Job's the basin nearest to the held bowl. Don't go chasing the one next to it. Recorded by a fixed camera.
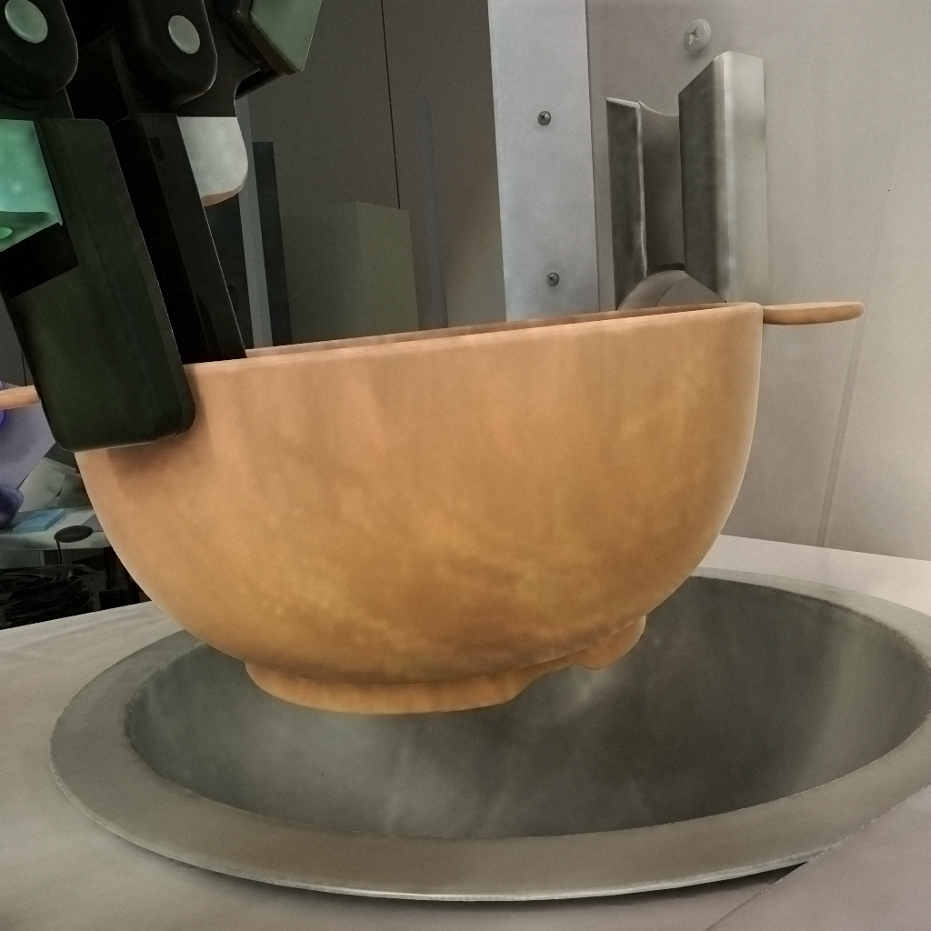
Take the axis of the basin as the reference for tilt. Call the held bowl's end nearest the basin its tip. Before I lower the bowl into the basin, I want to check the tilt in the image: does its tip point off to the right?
Yes
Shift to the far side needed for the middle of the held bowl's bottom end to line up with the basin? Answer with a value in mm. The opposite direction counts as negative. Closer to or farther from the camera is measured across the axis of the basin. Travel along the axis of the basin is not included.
+0.2
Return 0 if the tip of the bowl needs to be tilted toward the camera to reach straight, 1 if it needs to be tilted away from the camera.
0
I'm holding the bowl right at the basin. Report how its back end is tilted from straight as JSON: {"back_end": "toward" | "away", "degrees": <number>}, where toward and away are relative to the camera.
{"back_end": "toward", "degrees": 3.3}
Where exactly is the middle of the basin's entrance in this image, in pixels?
[520, 654]
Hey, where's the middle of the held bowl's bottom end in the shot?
[446, 632]
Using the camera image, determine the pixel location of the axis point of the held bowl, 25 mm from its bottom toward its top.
[431, 504]
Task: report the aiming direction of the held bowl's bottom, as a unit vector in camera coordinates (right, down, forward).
[0.11, 0.98, 0.15]
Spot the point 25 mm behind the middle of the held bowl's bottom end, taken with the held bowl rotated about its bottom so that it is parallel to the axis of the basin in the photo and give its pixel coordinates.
[438, 503]
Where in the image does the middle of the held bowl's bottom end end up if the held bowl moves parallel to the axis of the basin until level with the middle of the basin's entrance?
[448, 658]
